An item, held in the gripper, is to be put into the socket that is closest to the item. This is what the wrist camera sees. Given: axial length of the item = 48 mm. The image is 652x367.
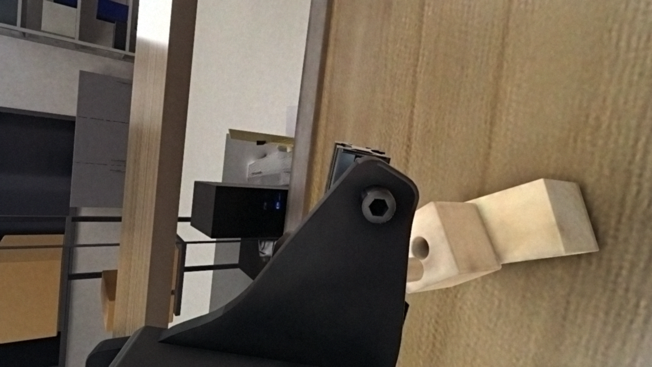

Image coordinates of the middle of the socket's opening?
[419, 248]

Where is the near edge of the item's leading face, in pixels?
[424, 268]

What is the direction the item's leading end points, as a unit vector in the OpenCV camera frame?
[0.83, 0.04, 0.56]

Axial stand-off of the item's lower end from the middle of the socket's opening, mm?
7.0 mm

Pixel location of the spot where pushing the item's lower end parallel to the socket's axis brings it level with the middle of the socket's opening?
[427, 267]

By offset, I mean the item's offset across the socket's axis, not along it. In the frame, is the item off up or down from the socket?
down

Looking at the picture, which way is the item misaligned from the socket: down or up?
Down

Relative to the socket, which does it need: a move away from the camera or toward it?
away

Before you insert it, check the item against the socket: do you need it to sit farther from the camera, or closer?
Farther

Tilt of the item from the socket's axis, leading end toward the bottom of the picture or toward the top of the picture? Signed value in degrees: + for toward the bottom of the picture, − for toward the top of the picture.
-1
